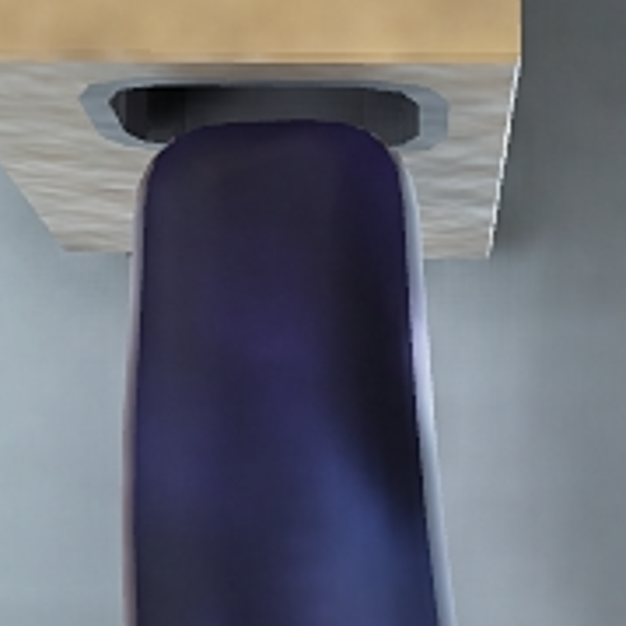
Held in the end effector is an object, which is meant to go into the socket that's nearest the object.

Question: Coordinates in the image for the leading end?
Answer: (272, 140)
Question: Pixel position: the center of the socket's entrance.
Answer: (265, 118)
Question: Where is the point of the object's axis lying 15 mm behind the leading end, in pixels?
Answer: (283, 387)
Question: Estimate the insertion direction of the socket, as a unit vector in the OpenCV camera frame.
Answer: [0.05, -0.92, 0.40]
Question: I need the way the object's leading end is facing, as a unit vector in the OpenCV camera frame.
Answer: [0.00, -0.86, 0.52]
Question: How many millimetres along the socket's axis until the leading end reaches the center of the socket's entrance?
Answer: 2.3 mm
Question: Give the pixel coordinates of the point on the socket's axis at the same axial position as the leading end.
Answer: (265, 153)
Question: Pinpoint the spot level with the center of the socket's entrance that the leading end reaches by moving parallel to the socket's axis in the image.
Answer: (273, 103)
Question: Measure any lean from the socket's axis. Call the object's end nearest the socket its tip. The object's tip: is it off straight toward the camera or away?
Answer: Away, by 7.2°.
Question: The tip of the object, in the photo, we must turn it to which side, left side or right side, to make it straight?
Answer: right
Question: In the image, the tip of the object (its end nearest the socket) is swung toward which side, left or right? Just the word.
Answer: left
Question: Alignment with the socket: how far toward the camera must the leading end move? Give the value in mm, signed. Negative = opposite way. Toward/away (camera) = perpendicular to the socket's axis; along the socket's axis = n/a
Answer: -3.3
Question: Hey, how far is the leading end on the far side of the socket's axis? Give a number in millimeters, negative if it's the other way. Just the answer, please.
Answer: -3.3
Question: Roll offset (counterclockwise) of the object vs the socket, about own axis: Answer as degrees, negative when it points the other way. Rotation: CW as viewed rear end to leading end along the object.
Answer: -1.1
